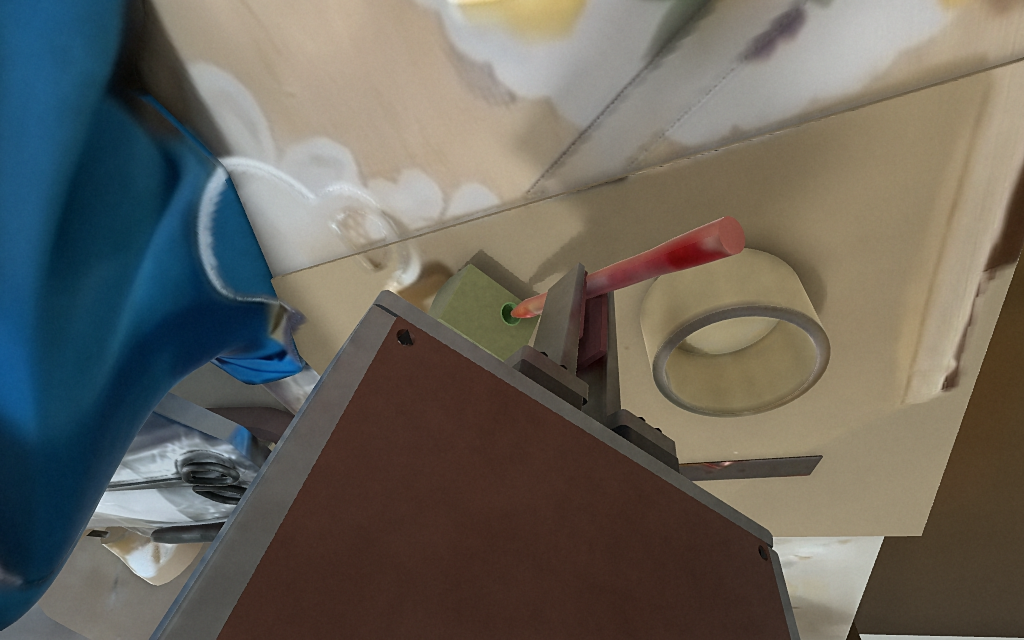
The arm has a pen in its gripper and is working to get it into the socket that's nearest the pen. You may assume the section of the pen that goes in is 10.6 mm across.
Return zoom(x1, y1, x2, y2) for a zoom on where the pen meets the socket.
zoom(490, 270, 590, 370)
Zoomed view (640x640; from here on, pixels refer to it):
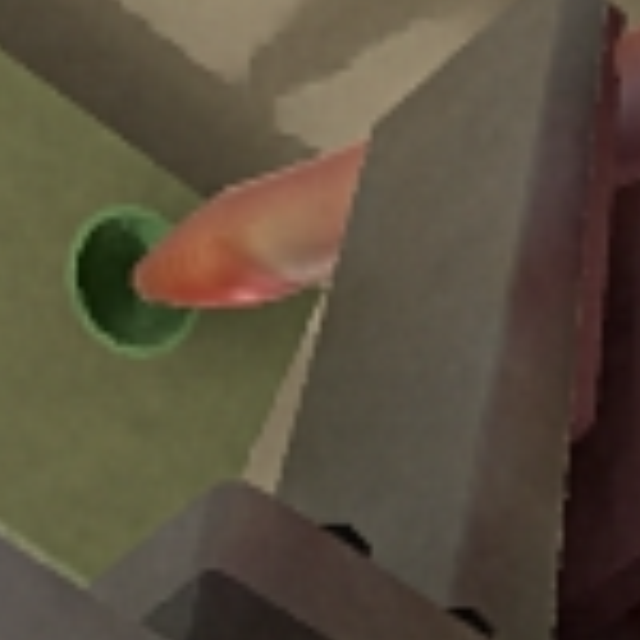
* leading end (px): [152, 279]
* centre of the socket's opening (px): [134, 280]
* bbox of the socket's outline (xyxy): [75, 215, 192, 346]
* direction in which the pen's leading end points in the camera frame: [-0.44, 0.15, 0.89]
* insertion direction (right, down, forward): [-0.50, 0.20, 0.84]
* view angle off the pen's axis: 28°
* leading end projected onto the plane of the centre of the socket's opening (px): [130, 289]
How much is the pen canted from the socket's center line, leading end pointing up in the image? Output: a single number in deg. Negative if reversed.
1
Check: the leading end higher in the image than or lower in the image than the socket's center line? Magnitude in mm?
0.6 mm lower
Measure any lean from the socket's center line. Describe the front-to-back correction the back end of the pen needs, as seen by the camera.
Leaning away from the camera
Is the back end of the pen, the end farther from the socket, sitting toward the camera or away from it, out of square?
Toward the camera
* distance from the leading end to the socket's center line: 1.1 mm
